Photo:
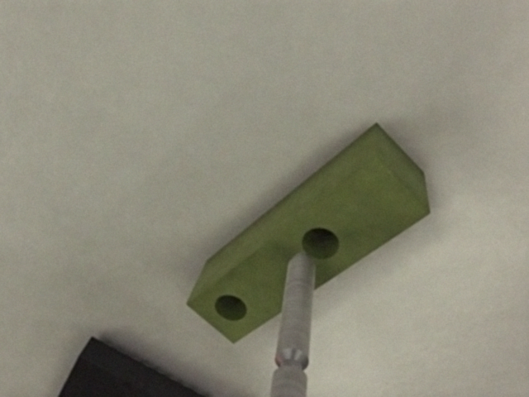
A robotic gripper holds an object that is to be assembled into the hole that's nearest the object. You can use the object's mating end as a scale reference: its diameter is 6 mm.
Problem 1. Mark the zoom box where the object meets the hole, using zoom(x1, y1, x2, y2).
zoom(210, 150, 380, 320)
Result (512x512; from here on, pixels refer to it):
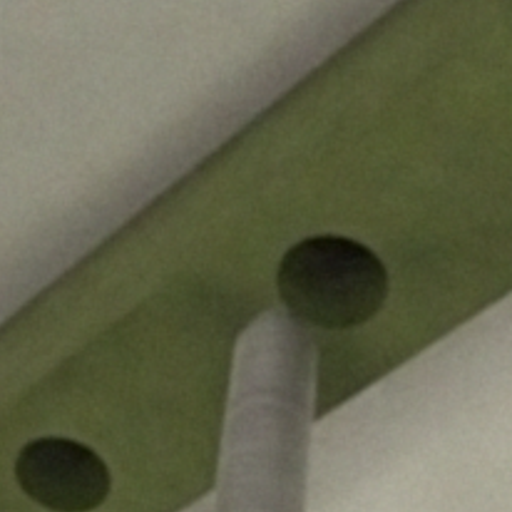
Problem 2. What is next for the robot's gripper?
Swing the object's back end 4° to the left, pivoting on its leading end. Move the object 3.3 mm to the right. Then guide it straight in.
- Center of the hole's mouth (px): (332, 282)
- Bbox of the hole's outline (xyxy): [275, 234, 389, 328]
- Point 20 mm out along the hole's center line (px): (302, 449)
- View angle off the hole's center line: 35°
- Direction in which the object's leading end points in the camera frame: [0.13, -0.49, 0.86]
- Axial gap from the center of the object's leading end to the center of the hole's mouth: 6.7 mm
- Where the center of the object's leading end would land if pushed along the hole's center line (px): (290, 275)
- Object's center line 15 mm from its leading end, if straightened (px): (250, 456)
